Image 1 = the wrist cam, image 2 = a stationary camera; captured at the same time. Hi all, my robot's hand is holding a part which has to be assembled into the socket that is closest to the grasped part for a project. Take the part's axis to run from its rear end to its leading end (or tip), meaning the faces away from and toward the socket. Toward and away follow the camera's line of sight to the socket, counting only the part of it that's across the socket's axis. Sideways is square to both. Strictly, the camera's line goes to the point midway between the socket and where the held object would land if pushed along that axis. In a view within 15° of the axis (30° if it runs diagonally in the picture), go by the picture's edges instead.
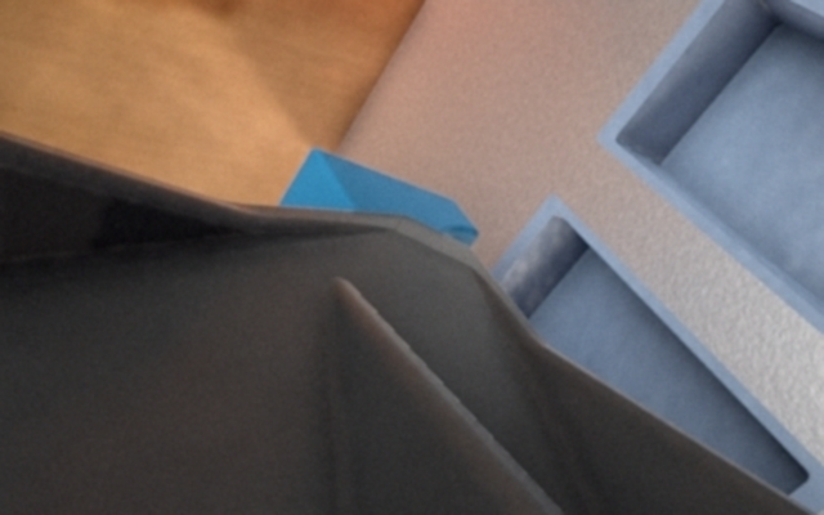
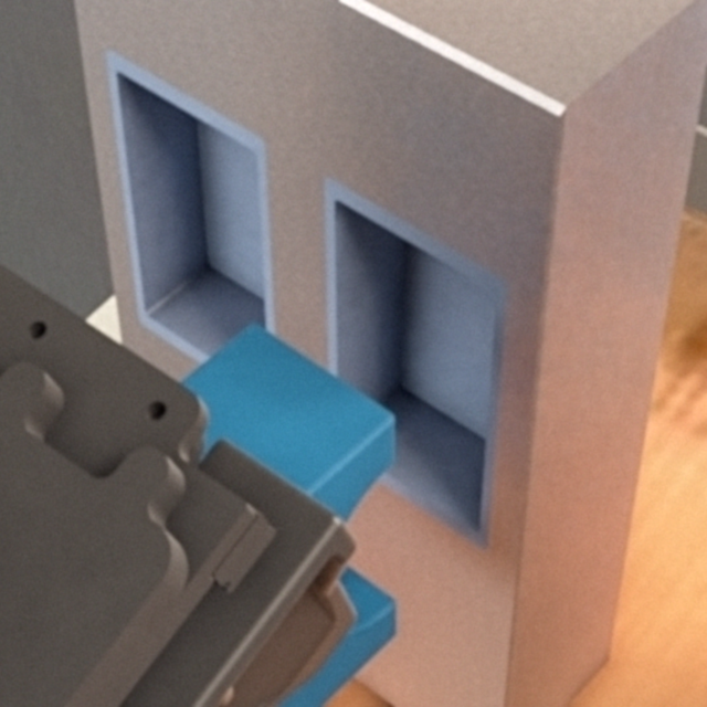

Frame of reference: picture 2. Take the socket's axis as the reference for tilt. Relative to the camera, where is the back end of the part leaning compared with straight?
Away from the camera
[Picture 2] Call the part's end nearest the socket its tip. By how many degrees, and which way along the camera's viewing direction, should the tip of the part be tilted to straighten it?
1.8° away from the camera
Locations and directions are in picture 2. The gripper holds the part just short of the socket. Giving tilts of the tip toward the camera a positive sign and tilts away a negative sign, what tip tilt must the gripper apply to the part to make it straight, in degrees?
-1.8°
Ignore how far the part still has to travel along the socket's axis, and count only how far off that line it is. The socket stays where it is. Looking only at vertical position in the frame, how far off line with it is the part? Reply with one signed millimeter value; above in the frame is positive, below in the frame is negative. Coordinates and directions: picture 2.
-4.7 mm
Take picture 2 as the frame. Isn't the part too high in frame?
No
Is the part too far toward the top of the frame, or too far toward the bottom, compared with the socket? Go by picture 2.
Too far toward the bottom
